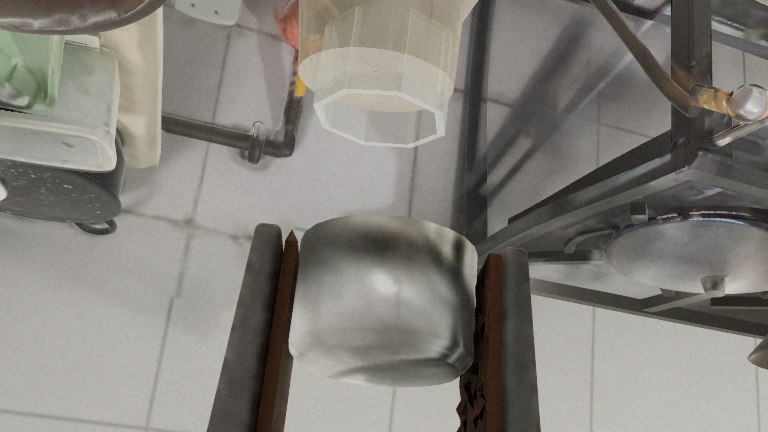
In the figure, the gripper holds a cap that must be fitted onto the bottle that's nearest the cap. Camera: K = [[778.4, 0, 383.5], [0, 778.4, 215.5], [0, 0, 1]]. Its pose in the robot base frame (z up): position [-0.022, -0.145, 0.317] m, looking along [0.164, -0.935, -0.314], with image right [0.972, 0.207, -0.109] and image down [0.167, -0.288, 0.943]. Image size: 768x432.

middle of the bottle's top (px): [380, 121]
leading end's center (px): [388, 252]
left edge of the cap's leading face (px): [300, 243]
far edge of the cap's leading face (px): [384, 282]
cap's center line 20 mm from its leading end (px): [378, 368]
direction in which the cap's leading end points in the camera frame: [0.09, -0.90, 0.42]
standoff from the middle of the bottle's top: 24 mm
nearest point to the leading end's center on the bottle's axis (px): [365, 249]
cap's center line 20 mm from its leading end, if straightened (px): [375, 370]
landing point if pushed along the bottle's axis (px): [403, 123]
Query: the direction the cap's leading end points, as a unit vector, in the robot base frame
[0.00, -0.11, -0.99]
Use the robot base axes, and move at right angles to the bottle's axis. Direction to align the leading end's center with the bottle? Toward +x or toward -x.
-x
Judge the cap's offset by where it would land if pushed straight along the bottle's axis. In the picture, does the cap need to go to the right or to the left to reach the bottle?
It needs to go to the left.
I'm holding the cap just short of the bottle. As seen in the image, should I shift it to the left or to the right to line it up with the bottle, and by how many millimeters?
To the left, 4 mm
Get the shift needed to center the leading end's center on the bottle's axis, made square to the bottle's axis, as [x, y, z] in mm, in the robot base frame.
[-4.0, -0.8, 0.0]
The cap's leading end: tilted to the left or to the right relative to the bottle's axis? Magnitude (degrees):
left, 1 degree
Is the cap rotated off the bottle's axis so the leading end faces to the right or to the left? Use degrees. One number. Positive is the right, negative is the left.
-1
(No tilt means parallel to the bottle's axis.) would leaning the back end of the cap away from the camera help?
yes
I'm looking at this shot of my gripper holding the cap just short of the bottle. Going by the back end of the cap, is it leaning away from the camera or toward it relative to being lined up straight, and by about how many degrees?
Toward the camera, 7°
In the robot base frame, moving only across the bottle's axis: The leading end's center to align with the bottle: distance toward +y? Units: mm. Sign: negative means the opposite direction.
-1
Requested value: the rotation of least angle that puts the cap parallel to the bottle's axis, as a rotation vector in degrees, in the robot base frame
[7, 0, 0]
